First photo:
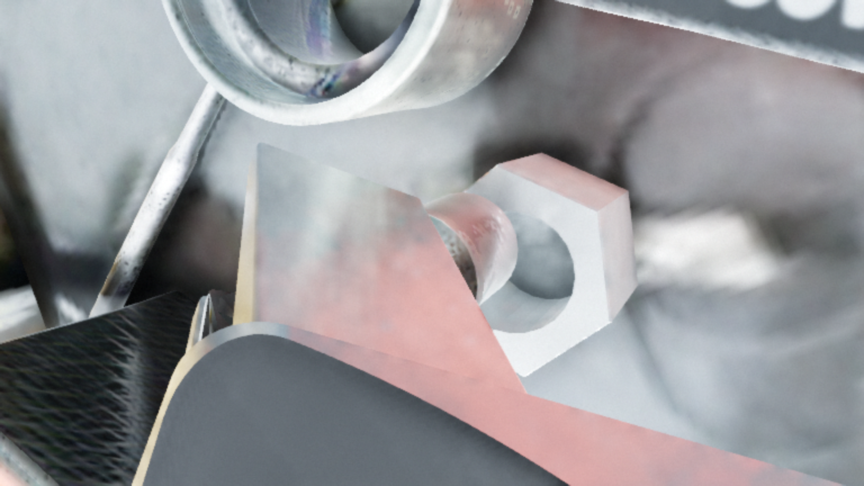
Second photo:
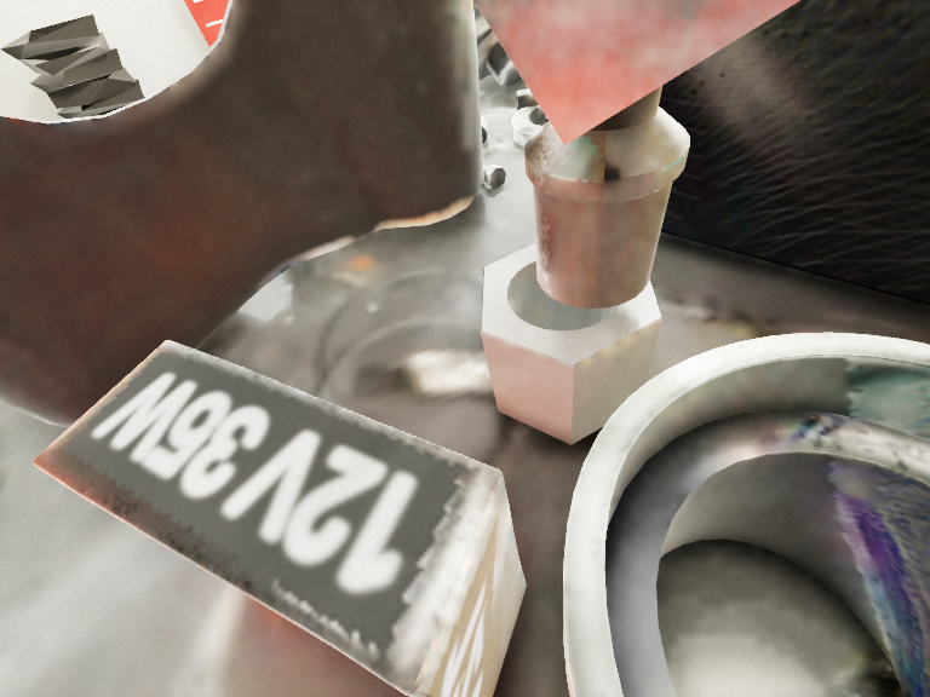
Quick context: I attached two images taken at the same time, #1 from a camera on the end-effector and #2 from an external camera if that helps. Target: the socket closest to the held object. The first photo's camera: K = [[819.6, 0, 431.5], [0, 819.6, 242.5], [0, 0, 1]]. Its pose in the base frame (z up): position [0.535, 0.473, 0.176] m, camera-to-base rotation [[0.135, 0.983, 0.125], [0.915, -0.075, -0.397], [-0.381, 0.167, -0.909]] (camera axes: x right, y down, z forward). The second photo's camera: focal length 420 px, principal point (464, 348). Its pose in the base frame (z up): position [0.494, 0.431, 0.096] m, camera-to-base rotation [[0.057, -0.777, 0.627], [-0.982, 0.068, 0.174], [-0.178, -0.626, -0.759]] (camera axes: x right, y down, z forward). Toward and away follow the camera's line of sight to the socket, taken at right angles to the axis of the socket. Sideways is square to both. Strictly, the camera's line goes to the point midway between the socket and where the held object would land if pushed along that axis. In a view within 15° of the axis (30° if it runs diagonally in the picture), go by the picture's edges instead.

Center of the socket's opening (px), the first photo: (510, 273)
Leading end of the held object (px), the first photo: (464, 246)
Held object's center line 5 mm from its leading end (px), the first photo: (453, 252)
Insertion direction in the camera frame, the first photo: [0.38, -0.17, 0.91]
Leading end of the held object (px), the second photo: (591, 271)
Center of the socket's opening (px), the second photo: (563, 289)
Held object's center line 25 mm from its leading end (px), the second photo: (604, 129)
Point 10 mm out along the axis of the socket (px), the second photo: (563, 252)
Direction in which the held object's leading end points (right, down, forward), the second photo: [0.15, 0.65, 0.74]
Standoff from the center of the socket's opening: 10.7 mm
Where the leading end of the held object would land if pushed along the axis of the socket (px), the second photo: (588, 312)
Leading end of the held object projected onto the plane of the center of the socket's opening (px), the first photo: (484, 236)
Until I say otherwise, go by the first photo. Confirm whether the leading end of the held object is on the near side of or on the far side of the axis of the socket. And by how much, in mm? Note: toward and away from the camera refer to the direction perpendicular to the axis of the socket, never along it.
Far side, 0.9 mm
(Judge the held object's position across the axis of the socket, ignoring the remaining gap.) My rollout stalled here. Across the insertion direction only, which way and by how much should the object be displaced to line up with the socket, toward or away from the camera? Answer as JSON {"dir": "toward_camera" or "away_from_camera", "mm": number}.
{"dir": "toward_camera", "mm": 0.9}
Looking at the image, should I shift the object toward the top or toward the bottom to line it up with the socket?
Shift it toward the bottom of the image.
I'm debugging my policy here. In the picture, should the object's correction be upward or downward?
Downward
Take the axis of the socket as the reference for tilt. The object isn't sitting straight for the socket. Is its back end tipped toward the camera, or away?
Away
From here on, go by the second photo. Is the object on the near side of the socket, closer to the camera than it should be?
Yes
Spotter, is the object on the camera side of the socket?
Yes
